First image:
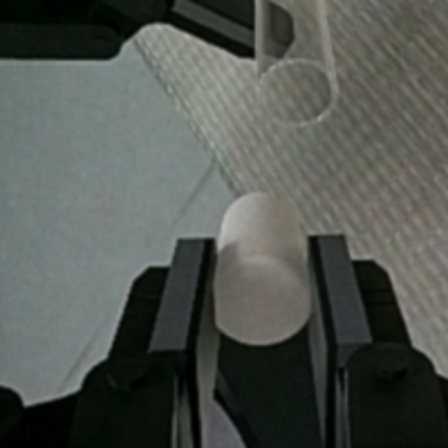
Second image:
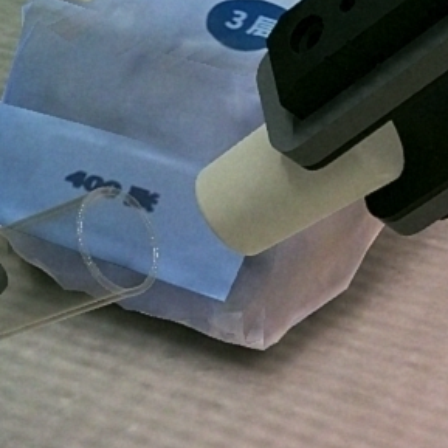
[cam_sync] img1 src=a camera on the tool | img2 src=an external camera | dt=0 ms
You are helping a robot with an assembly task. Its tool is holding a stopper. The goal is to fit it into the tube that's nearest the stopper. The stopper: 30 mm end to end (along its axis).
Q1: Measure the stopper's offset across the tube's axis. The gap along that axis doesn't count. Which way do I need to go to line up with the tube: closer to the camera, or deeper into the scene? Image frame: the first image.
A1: Closer to the camera.
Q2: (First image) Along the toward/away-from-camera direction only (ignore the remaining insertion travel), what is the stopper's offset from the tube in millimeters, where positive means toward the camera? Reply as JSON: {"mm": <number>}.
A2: {"mm": -10}
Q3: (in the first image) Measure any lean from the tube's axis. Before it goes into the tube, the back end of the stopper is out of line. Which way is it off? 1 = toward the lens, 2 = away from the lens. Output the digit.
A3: 1
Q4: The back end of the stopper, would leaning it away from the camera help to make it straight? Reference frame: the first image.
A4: Yes
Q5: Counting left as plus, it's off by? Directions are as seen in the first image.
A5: 10 mm
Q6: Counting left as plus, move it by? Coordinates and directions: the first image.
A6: -10 mm
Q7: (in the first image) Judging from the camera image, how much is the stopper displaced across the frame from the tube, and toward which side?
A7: 10 mm toward the left
